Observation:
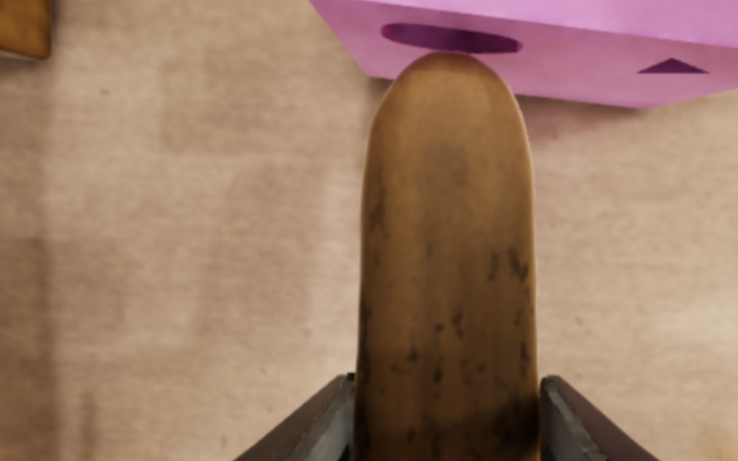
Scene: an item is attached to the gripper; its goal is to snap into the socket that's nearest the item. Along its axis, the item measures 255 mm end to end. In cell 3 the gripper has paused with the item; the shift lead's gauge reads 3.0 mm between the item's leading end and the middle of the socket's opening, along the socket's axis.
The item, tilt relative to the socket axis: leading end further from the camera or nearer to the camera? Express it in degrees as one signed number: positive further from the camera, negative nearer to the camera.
15
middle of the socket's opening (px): [451, 41]
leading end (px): [449, 54]
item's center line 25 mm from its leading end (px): [448, 160]
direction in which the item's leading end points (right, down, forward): [0.01, -0.99, 0.12]
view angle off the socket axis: 75 degrees
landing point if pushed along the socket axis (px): [451, 41]
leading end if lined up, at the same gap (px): [449, 54]
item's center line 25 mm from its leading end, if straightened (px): [438, 163]
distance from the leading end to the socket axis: 0 mm
